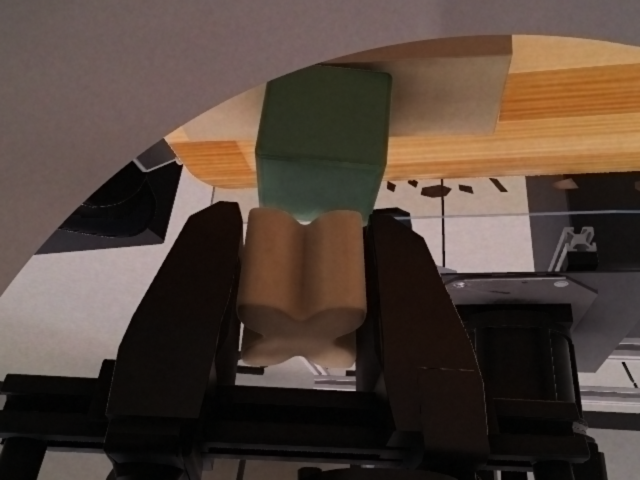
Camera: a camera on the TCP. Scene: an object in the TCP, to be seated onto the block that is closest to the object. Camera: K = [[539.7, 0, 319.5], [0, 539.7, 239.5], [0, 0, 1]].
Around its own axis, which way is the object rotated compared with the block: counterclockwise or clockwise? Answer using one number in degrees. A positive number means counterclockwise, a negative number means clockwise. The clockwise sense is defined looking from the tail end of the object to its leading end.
1
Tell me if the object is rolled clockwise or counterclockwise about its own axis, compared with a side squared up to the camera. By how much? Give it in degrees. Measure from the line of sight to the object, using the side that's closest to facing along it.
clockwise, 1°
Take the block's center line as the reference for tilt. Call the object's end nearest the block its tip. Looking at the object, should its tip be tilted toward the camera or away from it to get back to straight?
toward
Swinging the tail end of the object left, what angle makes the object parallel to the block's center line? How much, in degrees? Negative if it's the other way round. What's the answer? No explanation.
3
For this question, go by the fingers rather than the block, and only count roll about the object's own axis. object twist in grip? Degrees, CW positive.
-2°
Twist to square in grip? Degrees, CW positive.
+2°
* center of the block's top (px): (316, 196)
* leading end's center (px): (303, 243)
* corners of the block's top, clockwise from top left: (253, 153), (385, 168), (366, 230), (258, 218)
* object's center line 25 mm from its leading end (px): (299, 339)
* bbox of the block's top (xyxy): [253, 153, 385, 230]
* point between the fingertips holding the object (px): (304, 241)
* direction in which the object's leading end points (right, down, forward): [0.01, -0.76, 0.65]
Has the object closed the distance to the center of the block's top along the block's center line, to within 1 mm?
no
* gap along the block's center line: 13.2 mm
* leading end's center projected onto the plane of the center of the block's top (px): (309, 194)
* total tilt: 14°
